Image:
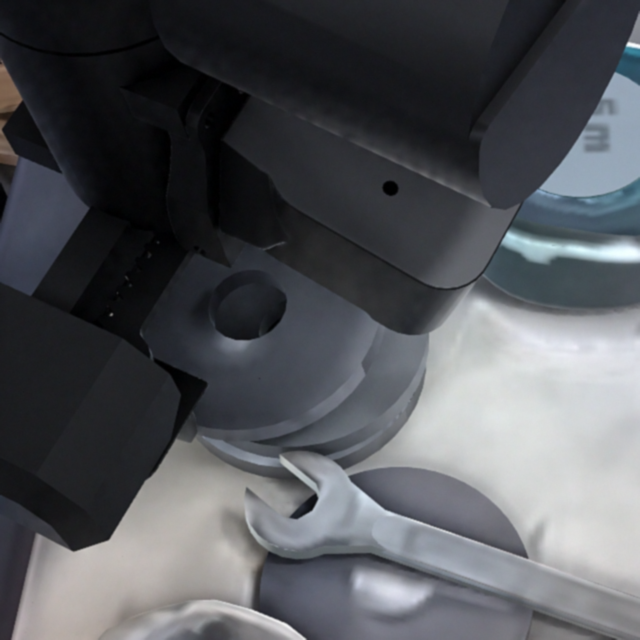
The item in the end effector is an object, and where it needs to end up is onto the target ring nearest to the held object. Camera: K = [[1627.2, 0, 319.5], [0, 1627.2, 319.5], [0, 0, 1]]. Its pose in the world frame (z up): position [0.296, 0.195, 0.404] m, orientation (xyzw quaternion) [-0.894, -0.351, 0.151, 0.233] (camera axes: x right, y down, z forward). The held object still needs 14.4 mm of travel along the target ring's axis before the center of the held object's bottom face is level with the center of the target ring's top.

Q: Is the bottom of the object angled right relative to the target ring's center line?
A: Yes

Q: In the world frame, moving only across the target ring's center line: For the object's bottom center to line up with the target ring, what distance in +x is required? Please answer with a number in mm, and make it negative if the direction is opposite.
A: 4.5

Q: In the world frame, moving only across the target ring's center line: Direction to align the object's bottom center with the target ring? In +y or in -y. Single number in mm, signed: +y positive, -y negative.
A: 10.1

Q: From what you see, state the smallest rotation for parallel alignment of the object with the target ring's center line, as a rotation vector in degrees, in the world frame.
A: [-6, 0, 0]

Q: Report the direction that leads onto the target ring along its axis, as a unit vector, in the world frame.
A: [0.00, 0.00, -1.00]

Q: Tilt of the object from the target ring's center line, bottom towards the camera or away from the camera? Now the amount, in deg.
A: Away, 2.8°

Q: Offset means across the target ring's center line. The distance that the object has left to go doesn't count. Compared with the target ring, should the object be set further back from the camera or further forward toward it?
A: Further back

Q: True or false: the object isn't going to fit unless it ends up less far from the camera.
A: False
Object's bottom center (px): [253, 317]
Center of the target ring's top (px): [296, 330]
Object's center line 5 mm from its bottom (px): [249, 309]
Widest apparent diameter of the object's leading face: 269 px
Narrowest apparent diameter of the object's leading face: 230 px
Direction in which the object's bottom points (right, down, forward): [0.18, 0.46, 0.87]
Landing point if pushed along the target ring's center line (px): [260, 344]
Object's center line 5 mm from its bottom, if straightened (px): [250, 308]
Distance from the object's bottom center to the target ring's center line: 11.1 mm
